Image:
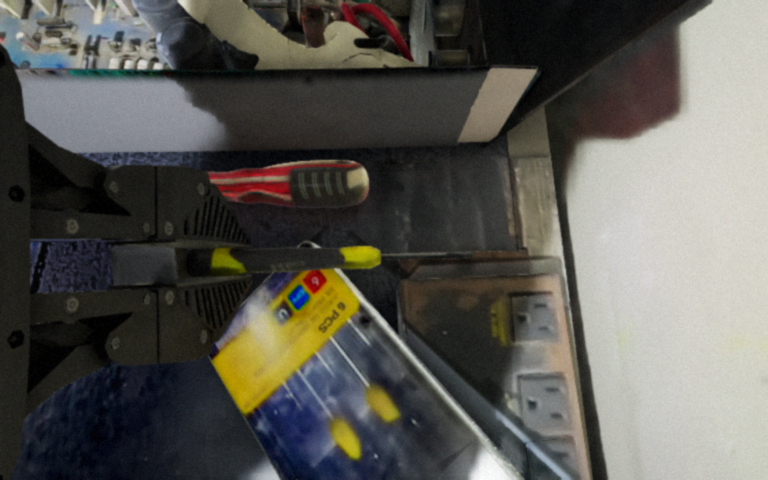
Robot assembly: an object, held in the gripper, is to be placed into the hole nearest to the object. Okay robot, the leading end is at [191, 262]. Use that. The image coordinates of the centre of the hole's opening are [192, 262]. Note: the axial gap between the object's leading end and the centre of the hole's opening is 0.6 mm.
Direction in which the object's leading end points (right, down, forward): [-1.00, 0.03, -0.05]
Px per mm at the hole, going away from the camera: 0.9
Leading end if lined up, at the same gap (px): [194, 262]
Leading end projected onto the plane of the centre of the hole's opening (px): [190, 263]
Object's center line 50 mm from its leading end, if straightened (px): [292, 259]
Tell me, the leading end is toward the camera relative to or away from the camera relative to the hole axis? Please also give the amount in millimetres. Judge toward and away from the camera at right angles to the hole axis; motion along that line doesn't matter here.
Toward, 2.7 mm
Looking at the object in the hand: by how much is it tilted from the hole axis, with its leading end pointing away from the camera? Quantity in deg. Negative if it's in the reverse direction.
0
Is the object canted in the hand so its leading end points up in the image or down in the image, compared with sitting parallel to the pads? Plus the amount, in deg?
Up, 1°
